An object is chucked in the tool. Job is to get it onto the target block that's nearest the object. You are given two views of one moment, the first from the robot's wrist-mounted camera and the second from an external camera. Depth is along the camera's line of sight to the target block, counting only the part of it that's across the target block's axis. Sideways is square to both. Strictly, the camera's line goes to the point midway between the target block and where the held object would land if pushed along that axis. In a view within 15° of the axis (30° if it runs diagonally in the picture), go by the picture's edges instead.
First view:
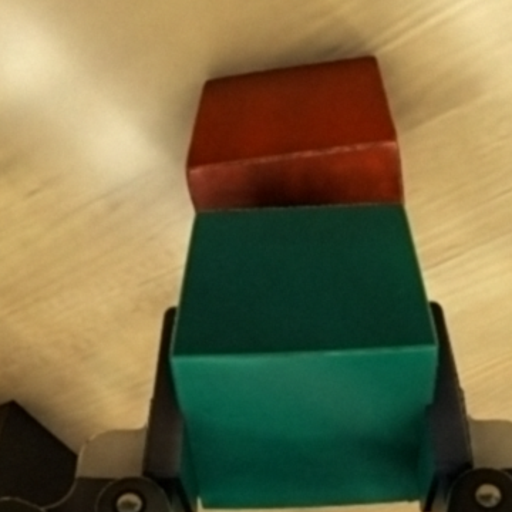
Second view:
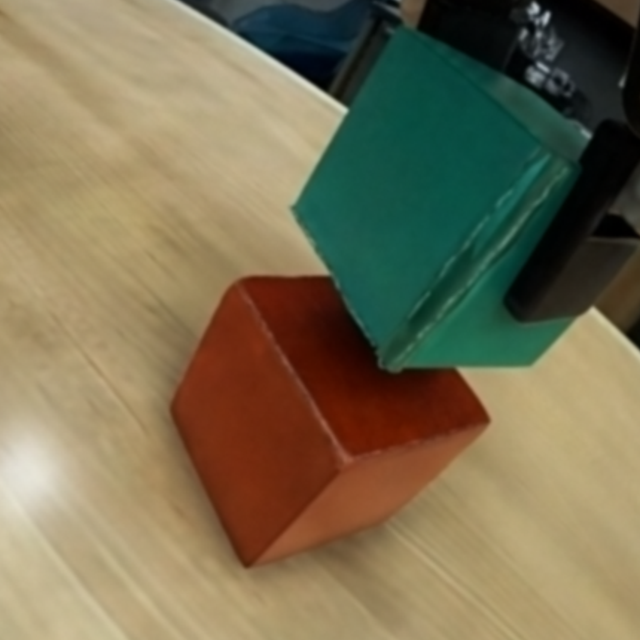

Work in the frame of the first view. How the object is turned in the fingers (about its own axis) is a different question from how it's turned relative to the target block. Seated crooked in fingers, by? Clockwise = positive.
-2°
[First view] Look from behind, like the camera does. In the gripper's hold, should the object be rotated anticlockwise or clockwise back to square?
It should be rotated clockwise by 2 degrees.
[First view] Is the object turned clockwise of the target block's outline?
Yes.
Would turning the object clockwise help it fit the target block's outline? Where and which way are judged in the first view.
No.
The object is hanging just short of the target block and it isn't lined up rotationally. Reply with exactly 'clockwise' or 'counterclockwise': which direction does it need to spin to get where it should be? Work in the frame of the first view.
counterclockwise
